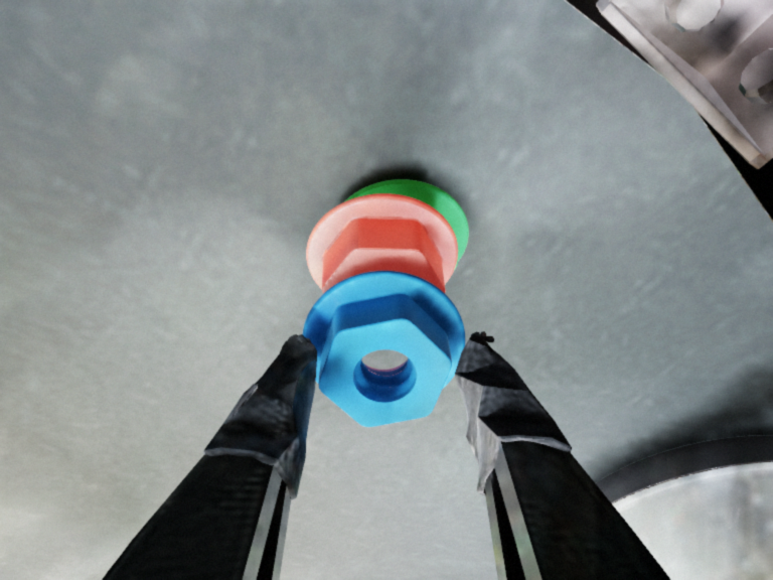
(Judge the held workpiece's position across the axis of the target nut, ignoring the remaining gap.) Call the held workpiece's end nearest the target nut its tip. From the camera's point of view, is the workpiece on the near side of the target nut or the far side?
The far side.
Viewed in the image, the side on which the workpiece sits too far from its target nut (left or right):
Left
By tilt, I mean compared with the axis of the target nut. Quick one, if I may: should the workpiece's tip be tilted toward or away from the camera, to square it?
Toward
